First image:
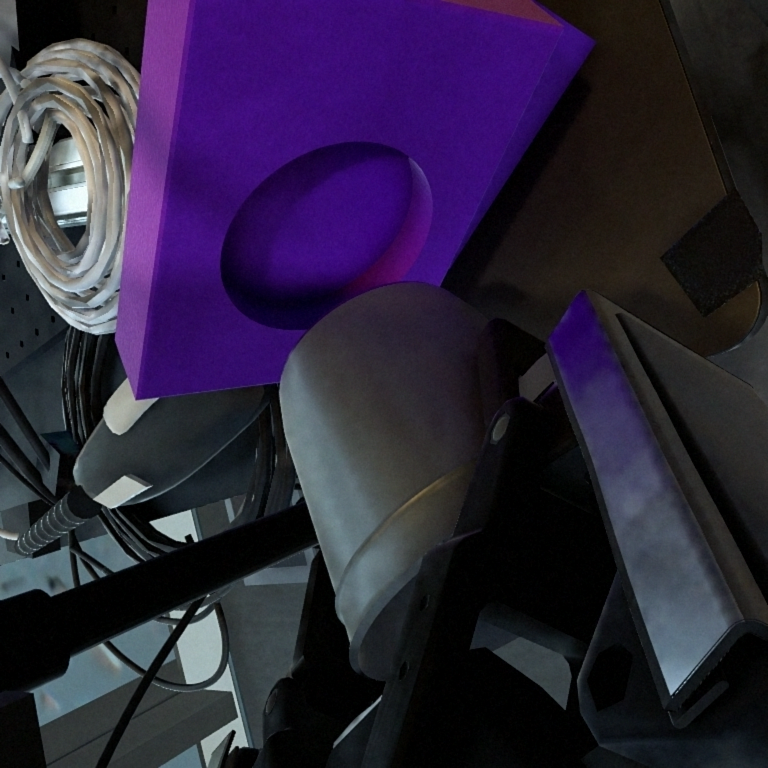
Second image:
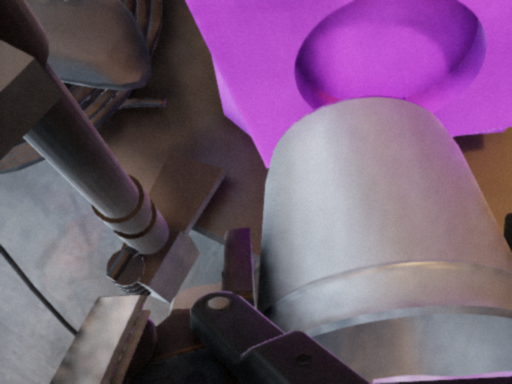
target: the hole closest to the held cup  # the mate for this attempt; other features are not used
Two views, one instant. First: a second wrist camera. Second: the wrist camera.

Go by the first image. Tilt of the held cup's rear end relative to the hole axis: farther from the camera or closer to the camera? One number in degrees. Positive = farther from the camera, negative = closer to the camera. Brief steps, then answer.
If it were straight, the held cup would be seen about 56° from end-on
It's seen about 52° from end-on
Its rear end leans 56 - 52 = 4° closer to the camera, so its leading end points farther from the camera
=> -4
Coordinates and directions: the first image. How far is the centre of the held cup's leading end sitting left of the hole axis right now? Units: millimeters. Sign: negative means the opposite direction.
+7.2
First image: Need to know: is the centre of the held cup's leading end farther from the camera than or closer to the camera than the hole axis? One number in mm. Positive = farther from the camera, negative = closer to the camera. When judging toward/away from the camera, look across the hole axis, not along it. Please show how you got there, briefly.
The first image: leading end at (374, 361), hole at (331, 245)
The second image: leading end at (357, 155), hole at (387, 67)
Let g be the gap along the axis, d the offset away from the first image's camera, and s the offset to the right in the first image
s ≈ -7.2 mm
In the first image it looks 32.7 mm out along the axis: 0.72 g + 0.69 d + 0.02 s = 32.7
In the second image it looks -14.4 mm across the axis (right is positive): -0.77 d + 0.63 s = -14.4
Solving: g = 33.3 mm, d = 12.8 mm
=> +12.8
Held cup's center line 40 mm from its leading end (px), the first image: (443, 471)
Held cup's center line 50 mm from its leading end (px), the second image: (384, 293)
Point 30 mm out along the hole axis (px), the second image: (399, 134)
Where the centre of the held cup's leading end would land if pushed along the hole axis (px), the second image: (348, 81)
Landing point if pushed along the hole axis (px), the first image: (327, 284)
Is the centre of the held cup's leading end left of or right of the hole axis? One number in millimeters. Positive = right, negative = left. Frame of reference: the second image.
-14.3
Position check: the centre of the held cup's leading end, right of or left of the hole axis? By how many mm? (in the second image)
Left, 14.3 mm
